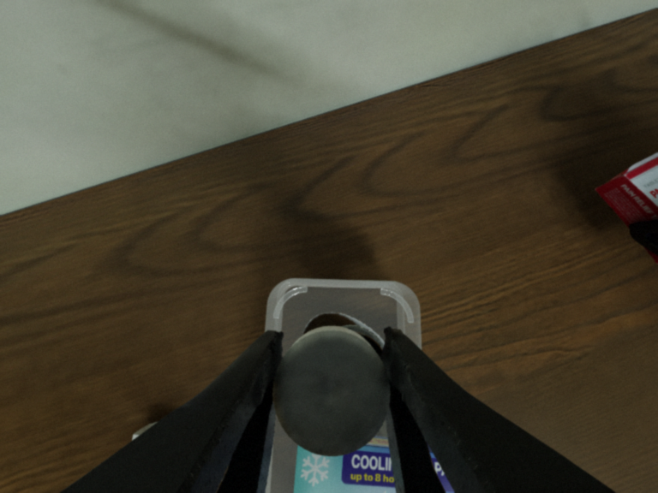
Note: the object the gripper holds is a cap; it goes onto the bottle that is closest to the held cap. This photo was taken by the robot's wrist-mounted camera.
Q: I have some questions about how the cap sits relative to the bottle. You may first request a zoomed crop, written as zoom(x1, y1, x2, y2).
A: zoom(180, 283, 390, 493)
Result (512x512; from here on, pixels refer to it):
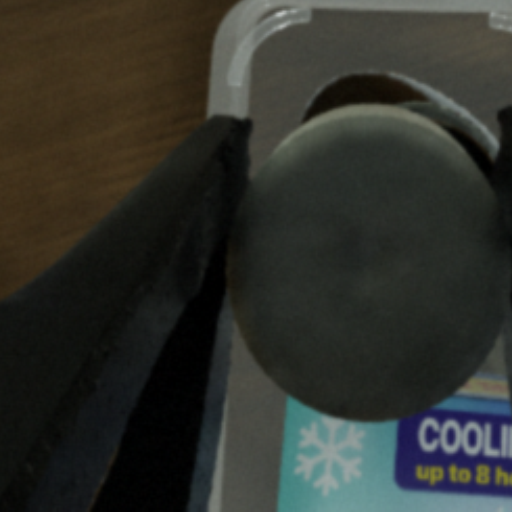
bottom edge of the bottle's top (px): [425, 300]
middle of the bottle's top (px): [424, 207]

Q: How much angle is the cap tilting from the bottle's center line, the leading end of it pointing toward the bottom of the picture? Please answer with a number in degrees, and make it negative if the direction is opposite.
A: -2

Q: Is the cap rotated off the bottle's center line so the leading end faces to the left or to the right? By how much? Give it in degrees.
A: 0°
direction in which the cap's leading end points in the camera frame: [0.01, 0.19, 0.98]

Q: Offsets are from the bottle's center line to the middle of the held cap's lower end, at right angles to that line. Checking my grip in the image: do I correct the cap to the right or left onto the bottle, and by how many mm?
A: Right, 7.9 mm

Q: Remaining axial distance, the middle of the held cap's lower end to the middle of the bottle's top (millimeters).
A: Unclear from nearly end-on: roughly 18 to 31 mm. A side view would help.
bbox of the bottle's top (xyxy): [340, 120, 508, 299]
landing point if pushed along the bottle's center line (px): [370, 205]
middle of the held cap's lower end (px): [370, 231]
